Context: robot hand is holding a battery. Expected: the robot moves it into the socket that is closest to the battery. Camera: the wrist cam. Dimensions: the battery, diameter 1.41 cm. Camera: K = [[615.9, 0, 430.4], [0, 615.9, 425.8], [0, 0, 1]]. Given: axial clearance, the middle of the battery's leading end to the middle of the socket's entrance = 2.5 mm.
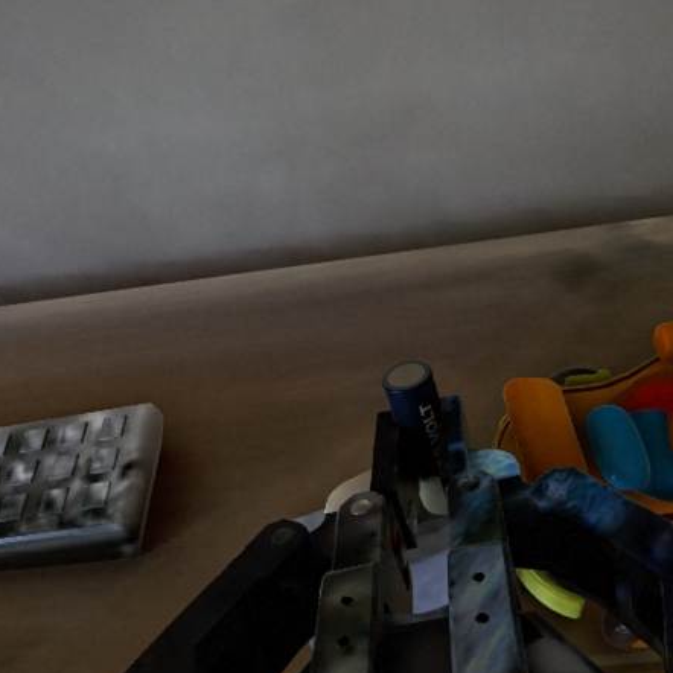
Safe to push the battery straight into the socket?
No. Swing the battery's tail end 6 deg away from the viewer, pivoting on its leading end. Shift the battery 0.0071 m to the left. Then guide it straight in.
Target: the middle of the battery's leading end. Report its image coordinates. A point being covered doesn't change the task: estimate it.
(445, 501)
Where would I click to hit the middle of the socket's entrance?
(426, 513)
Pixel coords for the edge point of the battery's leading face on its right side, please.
(466, 494)
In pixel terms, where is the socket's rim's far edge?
(421, 495)
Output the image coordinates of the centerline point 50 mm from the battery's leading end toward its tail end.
(406, 375)
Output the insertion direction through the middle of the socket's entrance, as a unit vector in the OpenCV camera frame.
[0.22, 0.82, 0.53]
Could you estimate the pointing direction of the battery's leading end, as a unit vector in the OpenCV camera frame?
[0.23, 0.75, 0.62]
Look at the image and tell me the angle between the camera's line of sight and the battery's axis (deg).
45 deg
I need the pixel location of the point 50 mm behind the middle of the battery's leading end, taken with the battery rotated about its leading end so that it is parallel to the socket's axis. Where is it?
(408, 364)
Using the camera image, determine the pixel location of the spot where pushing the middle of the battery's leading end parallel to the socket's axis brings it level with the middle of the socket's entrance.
(447, 507)
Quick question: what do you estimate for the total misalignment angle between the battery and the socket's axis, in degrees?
7 deg
